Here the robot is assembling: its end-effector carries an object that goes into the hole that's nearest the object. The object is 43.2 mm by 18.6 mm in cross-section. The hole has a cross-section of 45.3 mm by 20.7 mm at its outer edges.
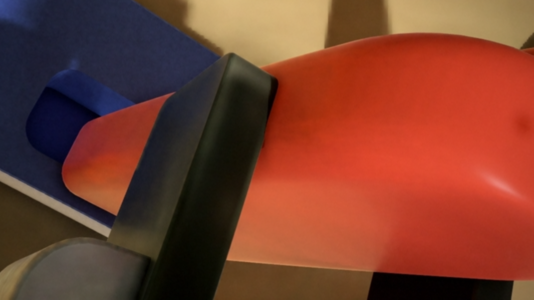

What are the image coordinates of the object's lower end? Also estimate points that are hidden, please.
(153, 189)

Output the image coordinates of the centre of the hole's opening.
(124, 147)

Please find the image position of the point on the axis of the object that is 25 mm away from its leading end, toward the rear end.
(197, 185)

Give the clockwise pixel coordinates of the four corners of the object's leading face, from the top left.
(89, 110), (243, 195), (213, 265), (52, 183)

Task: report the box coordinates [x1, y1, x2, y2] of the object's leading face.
[52, 110, 243, 265]

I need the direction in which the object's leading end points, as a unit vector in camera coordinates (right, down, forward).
[-0.43, 0.12, 0.89]

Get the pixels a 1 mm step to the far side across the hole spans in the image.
4.2

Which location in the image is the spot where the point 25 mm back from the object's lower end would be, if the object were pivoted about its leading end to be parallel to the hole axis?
(192, 192)

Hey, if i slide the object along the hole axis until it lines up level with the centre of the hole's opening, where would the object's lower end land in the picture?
(149, 189)

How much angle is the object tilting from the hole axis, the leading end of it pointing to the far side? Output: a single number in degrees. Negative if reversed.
-2.9

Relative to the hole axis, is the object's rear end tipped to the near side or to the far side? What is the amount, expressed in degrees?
2.9° to the far side

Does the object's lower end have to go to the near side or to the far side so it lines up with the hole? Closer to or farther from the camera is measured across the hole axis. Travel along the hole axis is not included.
Near side

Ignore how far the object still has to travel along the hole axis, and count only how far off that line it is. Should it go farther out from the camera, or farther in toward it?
Farther in toward the camera, 5.9 mm.

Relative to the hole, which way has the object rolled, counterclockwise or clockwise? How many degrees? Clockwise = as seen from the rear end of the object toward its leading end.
1.4° counterclockwise

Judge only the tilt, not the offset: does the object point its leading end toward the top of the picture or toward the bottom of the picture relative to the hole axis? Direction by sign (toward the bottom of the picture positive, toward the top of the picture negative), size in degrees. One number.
3.3
